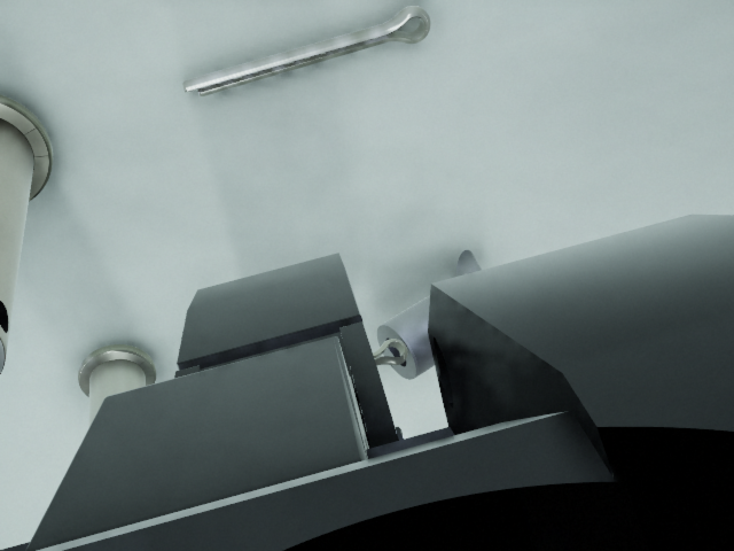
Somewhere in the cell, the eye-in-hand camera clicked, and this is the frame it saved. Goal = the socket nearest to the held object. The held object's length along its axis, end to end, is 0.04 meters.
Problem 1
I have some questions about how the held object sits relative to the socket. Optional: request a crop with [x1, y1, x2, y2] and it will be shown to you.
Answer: [340, 290, 460, 410]
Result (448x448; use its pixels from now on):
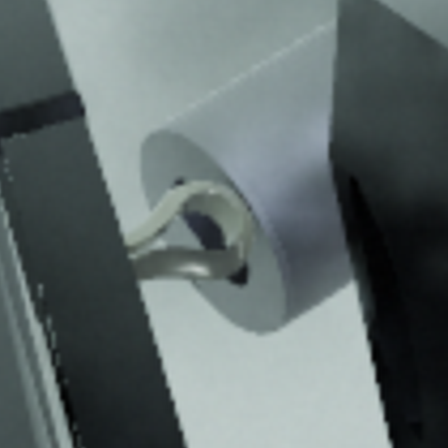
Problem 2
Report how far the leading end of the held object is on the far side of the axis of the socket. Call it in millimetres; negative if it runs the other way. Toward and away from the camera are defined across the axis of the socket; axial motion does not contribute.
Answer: -6.6
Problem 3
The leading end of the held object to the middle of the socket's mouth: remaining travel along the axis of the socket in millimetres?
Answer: 0.1 mm
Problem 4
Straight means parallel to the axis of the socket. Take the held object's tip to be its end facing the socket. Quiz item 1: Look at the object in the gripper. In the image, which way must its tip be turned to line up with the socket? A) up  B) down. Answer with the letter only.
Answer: A
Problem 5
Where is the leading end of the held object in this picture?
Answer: (247, 214)
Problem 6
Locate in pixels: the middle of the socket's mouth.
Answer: (210, 232)
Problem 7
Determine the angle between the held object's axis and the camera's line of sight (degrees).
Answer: 66 degrees
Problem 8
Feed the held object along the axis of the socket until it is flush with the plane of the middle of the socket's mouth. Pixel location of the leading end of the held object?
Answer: (248, 213)
